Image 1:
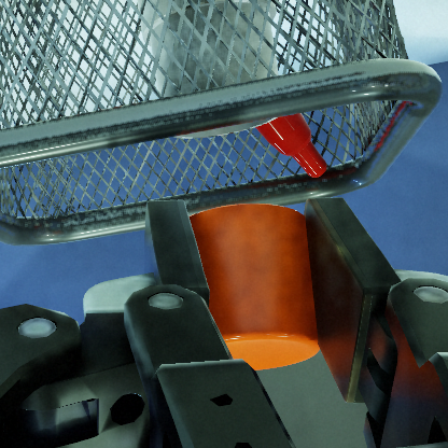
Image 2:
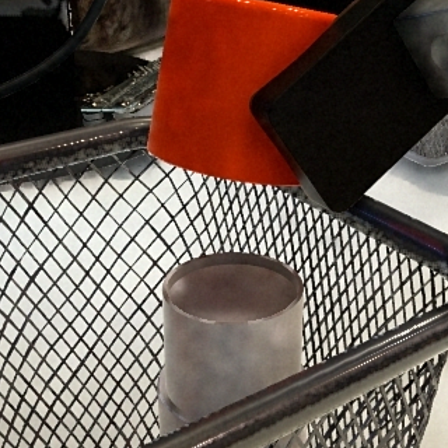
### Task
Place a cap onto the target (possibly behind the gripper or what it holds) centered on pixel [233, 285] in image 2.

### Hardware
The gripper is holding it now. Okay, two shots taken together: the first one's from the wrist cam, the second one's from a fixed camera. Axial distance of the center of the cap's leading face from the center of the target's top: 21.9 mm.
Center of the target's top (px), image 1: (223, 121)
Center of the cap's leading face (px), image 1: (237, 231)
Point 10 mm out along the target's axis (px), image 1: (230, 171)
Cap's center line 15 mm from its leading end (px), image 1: (244, 304)
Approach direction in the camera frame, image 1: [-0.14, -0.99, 0.06]
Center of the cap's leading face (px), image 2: (233, 162)
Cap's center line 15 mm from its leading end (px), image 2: (249, 68)
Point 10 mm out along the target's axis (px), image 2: (233, 232)
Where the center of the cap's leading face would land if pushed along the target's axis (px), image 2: (232, 283)
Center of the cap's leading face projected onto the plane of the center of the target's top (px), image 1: (220, 122)
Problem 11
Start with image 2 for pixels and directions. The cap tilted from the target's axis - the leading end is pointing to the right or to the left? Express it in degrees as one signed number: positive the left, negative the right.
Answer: 10
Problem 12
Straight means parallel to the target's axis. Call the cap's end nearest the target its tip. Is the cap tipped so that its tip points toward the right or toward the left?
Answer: Its tip points toward the left.
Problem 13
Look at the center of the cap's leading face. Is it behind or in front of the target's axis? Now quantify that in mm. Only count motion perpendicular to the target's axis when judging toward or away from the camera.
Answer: Behind, 0.5 mm
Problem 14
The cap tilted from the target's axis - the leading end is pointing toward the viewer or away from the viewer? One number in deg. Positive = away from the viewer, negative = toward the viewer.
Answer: -12
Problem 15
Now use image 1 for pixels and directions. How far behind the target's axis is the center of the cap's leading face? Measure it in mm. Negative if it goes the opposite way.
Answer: -0.3
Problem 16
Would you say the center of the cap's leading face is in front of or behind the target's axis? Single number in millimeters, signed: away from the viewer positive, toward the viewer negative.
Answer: -0.3
